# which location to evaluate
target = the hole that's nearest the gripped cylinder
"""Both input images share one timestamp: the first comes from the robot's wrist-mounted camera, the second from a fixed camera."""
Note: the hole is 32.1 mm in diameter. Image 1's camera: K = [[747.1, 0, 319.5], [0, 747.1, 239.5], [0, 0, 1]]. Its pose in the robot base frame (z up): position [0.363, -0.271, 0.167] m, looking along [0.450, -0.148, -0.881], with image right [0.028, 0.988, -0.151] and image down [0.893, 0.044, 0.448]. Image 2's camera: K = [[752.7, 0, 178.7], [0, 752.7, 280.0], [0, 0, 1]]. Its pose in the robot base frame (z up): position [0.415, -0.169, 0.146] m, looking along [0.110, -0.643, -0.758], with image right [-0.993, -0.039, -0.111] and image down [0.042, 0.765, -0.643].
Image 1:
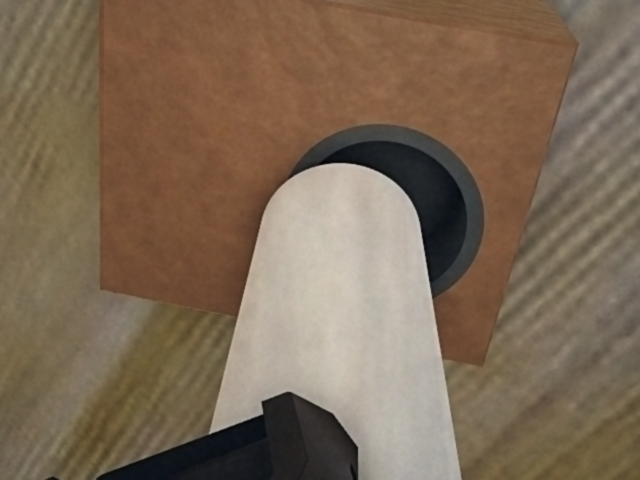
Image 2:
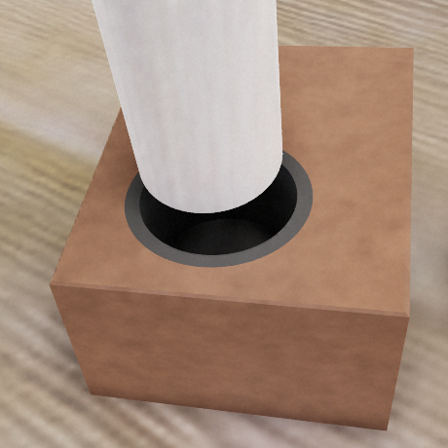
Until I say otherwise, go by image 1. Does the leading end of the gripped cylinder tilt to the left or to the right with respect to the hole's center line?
left
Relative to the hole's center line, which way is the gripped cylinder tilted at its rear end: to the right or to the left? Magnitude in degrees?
right, 6°
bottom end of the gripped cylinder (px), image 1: (340, 236)
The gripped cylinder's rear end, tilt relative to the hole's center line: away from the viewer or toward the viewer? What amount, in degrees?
0°
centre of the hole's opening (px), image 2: (217, 196)
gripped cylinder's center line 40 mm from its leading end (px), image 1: (334, 373)
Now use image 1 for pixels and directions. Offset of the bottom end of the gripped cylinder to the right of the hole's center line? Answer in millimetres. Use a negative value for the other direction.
-6.6
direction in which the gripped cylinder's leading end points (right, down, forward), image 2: [0.14, 0.55, 0.82]
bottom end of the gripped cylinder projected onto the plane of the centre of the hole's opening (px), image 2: (211, 173)
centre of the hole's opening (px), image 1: (380, 222)
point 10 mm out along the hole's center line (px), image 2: (213, 158)
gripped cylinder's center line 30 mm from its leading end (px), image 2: (191, 37)
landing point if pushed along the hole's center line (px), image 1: (343, 226)
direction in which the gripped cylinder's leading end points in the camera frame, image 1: [0.04, -0.47, 0.88]
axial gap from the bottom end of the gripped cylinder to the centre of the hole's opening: 4.4 mm
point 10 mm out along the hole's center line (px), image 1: (375, 246)
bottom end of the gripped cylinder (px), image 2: (210, 157)
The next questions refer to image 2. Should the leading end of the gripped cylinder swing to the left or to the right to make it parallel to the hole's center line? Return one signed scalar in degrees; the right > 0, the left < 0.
-2
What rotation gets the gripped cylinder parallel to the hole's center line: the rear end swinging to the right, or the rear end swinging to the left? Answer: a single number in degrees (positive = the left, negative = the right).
-2
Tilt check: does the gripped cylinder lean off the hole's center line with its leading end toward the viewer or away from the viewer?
away
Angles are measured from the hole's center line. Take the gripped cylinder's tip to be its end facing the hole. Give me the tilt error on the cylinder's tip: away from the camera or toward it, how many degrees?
Away from the camera, 6°
